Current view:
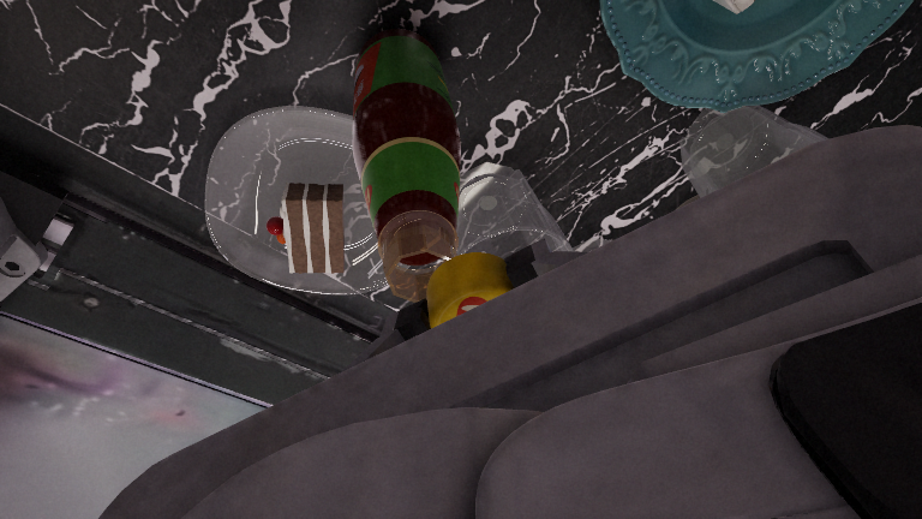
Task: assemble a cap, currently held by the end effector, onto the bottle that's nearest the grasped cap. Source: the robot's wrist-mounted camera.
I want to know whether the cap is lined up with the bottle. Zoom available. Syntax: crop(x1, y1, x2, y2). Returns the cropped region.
crop(320, 110, 630, 420)
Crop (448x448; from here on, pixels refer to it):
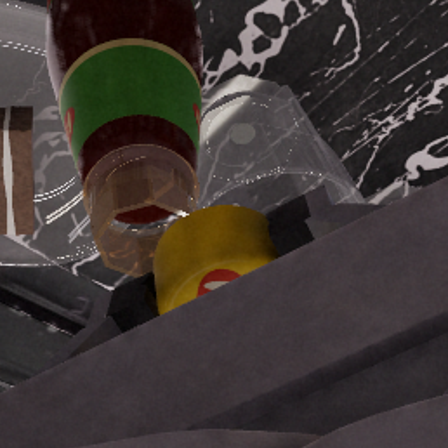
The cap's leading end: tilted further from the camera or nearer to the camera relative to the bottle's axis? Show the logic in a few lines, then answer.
If it were straight, the cap would be seen about 44° from end-on
It's seen about 40° from end-on
Its tail end leans 44 - 40 = 4° nearer to the camera, so its leading end points further from the camera
=> Further
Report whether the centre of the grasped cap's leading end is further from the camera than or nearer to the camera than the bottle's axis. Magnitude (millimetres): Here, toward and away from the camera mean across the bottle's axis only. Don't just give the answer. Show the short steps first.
Leading end at (220, 258), bottle at (146, 241)
Gap along the axis ≈ 10.9 mm
Pushed straight on, it lands at (213, 228)
Its miss has a component of 1.8 px nearer to the camera
Scale that way ≈ 3.06 px/mm
Offset = 1.8 / 3.06 = 0.6 mm
=> Nearer, 0.6 mm
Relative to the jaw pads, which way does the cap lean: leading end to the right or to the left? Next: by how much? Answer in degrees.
0°
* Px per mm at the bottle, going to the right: 4.1
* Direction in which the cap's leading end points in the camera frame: [-0.11, -0.58, 0.81]
